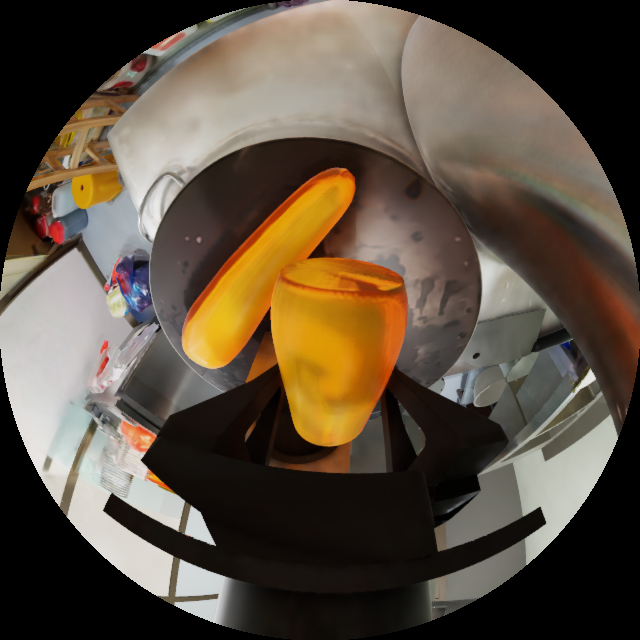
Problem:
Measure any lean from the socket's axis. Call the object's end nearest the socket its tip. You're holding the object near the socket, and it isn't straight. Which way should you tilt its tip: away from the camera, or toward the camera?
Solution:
away
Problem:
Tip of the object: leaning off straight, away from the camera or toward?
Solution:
Toward
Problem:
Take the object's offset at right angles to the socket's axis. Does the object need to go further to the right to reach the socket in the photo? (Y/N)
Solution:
N
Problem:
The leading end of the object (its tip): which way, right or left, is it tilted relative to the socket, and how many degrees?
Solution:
Left, 2°
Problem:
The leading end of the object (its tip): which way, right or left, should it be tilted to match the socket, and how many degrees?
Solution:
Right, 2°
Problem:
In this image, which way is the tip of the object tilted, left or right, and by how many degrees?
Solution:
Left, 2 degrees
